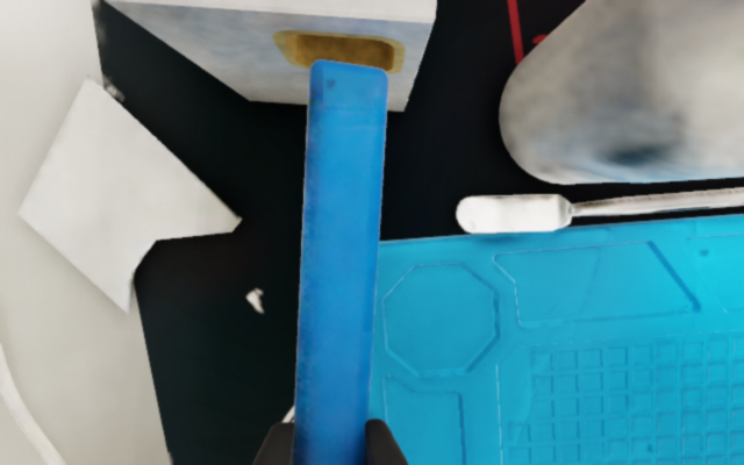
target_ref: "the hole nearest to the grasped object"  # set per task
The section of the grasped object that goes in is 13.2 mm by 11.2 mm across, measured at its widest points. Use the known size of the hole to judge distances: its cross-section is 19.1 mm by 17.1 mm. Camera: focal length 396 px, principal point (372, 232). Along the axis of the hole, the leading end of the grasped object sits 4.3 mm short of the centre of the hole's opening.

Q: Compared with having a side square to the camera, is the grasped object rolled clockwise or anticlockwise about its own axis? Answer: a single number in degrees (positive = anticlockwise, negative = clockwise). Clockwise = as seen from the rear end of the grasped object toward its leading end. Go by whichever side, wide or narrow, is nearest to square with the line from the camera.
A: -2
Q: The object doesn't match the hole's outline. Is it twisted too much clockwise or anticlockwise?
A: clockwise
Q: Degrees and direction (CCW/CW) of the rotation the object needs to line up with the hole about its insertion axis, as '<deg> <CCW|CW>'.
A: 7 CCW
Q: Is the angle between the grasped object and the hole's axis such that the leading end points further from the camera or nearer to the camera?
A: Further
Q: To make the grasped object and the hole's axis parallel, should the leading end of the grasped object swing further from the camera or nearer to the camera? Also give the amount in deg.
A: 9 degrees nearer
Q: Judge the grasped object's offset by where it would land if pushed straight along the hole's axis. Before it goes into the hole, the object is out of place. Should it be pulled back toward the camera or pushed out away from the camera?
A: Pushed out
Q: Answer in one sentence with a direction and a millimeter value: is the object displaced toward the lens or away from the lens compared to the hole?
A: It is displaced 5 mm toward the lens.
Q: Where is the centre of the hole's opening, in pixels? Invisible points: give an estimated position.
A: (341, 54)
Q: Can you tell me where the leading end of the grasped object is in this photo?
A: (348, 71)
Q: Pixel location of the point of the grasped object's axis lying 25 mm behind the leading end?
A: (341, 216)
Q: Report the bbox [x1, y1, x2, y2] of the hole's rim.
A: [284, 34, 394, 71]
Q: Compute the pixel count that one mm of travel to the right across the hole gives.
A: 5.5
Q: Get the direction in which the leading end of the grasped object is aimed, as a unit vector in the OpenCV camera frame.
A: [0.05, -1.00, 0.05]
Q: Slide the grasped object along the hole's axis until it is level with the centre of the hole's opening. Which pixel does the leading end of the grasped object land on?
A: (350, 45)
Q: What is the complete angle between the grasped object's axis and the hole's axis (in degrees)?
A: 9
